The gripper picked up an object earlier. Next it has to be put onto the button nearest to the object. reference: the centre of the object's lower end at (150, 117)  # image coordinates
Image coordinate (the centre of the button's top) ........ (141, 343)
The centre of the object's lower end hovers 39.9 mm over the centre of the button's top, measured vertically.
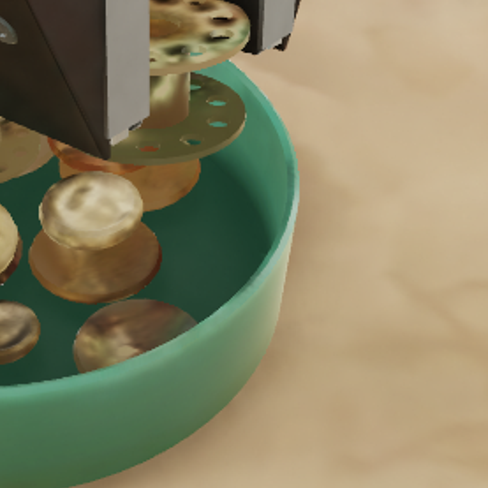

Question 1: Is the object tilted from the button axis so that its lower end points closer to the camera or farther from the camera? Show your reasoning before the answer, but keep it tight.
If it were straight, the object would be seen about 54° from end-on
It's seen about 61° from end-on
Its back end leans 61 - 54 = 7° farther from the camera, so its lower end points closer to the camera
So: closer

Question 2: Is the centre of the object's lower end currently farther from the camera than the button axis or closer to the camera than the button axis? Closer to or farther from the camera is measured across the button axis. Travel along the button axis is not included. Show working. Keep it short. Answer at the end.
Lower end at (150, 117), button at (141, 343)
Gap along the axis ≈ 39.9 mm
Pushed straight on, it lands at (144, 369)
Its miss has a component of 26.8 px closer to the camera
Scale that way ≈ 5.7 px/mm
Offset = 26.8 / 5.7 = 4.7 mm
So: closer
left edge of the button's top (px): (72, 341)
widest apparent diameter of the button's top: 136 px
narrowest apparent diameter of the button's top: 99 px
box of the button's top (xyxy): [73, 295, 209, 394]
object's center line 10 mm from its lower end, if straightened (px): (152, 37)
